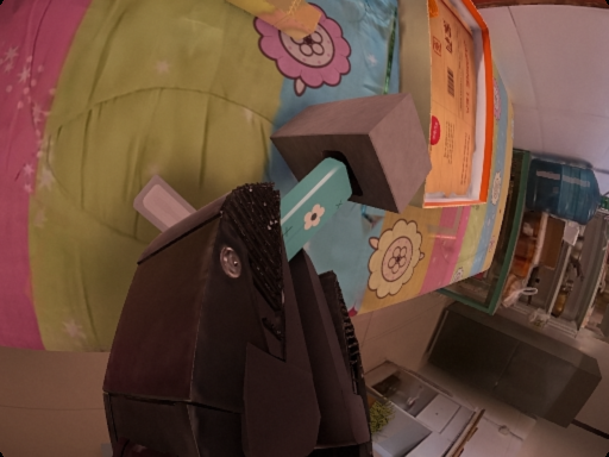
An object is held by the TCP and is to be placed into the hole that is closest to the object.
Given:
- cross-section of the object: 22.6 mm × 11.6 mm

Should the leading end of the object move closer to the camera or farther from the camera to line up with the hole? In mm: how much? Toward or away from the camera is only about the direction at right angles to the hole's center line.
0.2 mm closer
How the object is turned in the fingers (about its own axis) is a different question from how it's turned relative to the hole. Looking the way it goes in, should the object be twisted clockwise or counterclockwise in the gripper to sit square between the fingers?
It should be twisted counterclockwise in the gripper.
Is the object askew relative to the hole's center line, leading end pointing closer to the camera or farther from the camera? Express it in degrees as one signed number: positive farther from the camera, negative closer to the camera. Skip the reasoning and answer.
-2
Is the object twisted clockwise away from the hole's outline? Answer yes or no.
Yes
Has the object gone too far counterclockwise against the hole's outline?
No
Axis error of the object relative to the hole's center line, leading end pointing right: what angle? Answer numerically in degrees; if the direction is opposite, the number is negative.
+2
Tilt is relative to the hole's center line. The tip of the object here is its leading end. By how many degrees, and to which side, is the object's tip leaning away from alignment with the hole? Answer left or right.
2 degrees, right
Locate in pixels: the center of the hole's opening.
[342, 173]
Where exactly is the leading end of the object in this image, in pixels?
[341, 174]
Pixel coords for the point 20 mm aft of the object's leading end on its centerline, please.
[313, 202]
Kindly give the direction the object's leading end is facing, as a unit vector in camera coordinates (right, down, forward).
[0.68, -0.70, 0.23]
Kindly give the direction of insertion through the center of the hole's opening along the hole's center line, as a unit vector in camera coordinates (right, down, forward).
[0.65, -0.71, 0.27]
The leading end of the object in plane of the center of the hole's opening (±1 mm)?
yes
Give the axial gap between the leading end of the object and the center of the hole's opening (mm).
0.5
